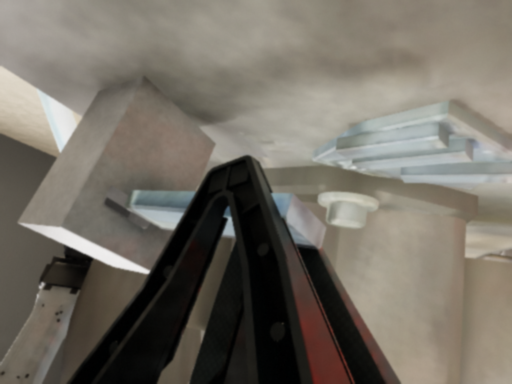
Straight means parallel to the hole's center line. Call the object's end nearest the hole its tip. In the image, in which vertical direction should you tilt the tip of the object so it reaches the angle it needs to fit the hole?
Down
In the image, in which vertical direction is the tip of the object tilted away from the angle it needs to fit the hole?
Up
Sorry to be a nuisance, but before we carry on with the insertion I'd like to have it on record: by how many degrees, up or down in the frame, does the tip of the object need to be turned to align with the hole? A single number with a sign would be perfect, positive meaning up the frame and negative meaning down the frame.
-2°
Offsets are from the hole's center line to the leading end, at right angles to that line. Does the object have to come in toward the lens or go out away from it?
in
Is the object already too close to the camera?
No
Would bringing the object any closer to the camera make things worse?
No
